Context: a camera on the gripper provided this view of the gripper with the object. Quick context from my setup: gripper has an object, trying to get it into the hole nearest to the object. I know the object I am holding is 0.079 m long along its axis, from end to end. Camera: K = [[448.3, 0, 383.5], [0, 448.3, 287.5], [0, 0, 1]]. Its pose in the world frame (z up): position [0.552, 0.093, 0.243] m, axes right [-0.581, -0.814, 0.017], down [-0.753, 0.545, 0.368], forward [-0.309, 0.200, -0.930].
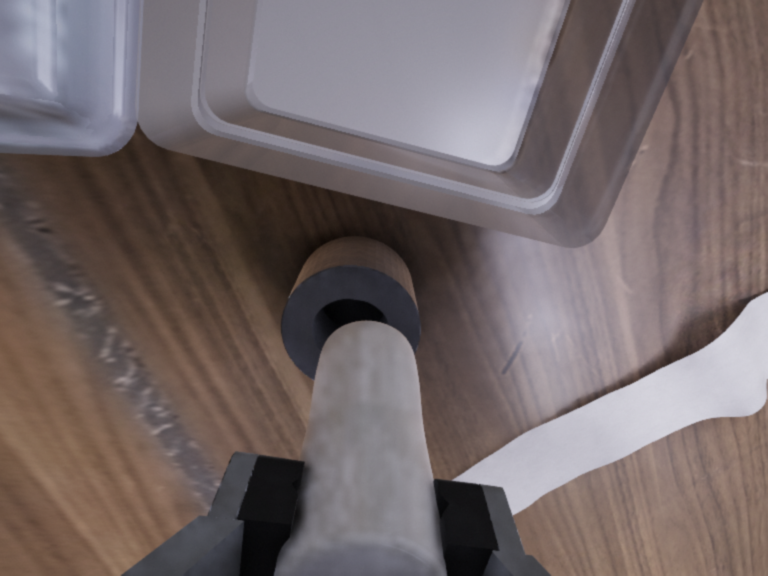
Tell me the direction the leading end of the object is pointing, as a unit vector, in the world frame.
[0.02, -0.01, -1.00]

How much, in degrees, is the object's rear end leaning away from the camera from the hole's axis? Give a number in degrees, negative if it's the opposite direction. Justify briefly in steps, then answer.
If it were straight, the object would be seen about 30° from end-on
It's seen about 32° from end-on
Its rear end leans 32 - 30 = 2° farther from the camera, so its leading end points closer to the camera
Answer: 2

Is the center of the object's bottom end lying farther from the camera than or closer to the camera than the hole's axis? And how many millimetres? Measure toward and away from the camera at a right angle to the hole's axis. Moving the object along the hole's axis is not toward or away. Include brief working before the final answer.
Leading end at (367, 357), hole at (351, 332)
Gap along the axis ≈ 34.6 mm
Pushed straight in, it lands at (369, 314)
Its miss has a component of 19.3 px closer to the camera
Scale that way ≈ 2.19 px/mm
Offset = 19.3 / 2.19 = 8.8 mm
Answer: Closer, 8.8 mm

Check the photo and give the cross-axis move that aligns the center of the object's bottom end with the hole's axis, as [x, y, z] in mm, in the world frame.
[-2.2, 11.0, 0.0]

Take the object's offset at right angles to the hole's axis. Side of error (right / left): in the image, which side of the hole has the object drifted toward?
Right

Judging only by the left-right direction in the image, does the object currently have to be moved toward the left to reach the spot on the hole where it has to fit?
Yes

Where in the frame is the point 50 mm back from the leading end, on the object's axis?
(364, 470)

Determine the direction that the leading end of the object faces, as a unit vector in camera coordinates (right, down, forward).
[-0.02, -0.39, 0.92]

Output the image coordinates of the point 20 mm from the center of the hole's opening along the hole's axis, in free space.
(348, 356)

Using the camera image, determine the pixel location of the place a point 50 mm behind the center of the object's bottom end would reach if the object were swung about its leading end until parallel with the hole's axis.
(364, 466)
